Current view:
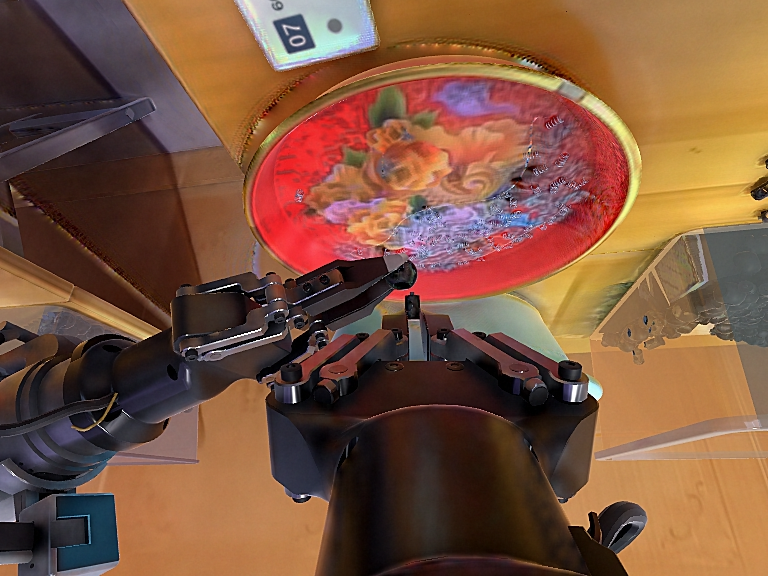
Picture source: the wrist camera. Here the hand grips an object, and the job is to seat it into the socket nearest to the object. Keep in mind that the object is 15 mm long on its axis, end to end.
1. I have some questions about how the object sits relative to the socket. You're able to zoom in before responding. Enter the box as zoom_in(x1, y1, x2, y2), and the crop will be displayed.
zoom_in(360, 260, 460, 360)
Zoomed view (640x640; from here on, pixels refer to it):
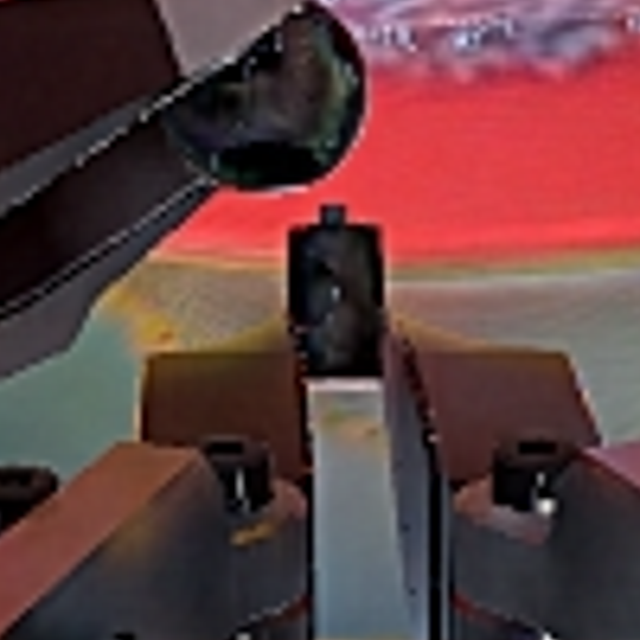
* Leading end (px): (333, 205)
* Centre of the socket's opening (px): (265, 164)
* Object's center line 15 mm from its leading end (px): (337, 380)
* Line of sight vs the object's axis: 82 degrees
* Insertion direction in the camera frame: [0.00, -0.90, 0.43]
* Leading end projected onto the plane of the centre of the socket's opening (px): (332, 173)
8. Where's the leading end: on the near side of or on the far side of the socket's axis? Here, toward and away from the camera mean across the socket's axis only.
Far side
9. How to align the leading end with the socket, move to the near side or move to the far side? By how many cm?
Near side, 0.22 cm
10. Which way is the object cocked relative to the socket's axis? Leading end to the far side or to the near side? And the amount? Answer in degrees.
Near side, 16 degrees
